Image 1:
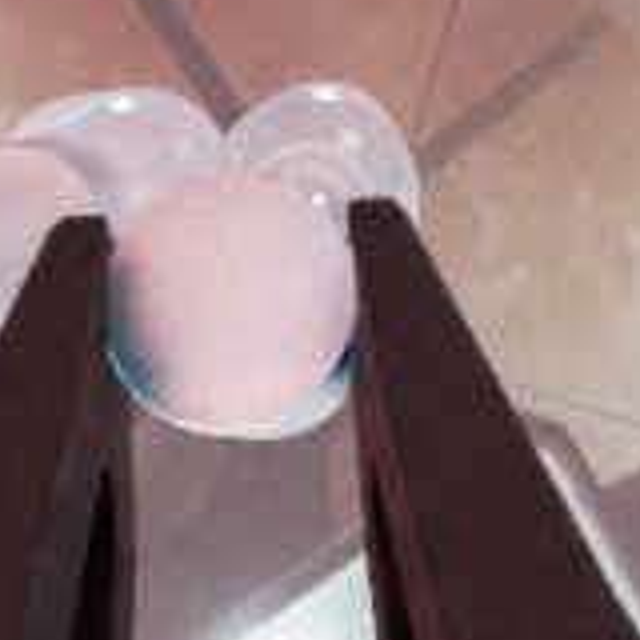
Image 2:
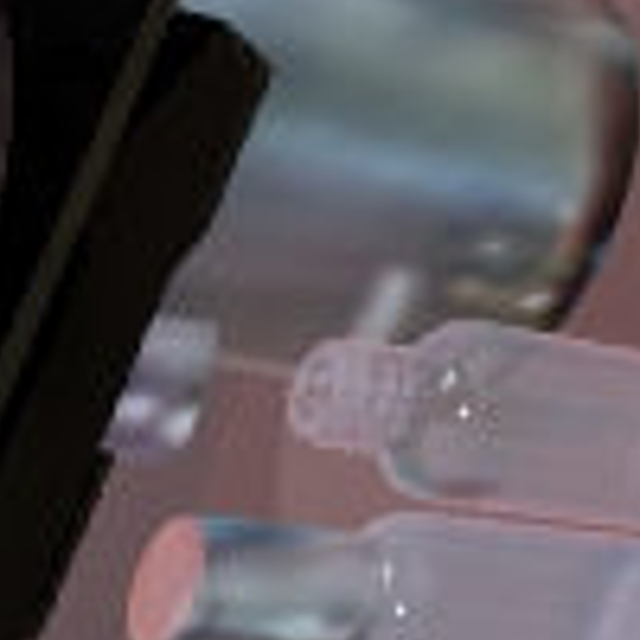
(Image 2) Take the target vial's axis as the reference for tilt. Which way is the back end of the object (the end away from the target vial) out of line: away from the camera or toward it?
Away from the camera

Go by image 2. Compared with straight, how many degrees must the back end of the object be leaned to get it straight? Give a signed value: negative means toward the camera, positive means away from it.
-20°

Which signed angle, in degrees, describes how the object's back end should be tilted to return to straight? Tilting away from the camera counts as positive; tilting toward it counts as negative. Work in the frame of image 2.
-20°

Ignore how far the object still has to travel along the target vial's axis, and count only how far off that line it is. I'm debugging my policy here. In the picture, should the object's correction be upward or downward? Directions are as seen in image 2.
Upward

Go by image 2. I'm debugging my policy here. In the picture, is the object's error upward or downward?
Downward

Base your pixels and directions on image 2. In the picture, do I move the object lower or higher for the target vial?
Move it higher in the picture.

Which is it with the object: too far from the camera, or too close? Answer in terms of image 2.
Too close to the camera, 6.4 mm.

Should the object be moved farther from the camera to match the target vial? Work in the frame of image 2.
Yes
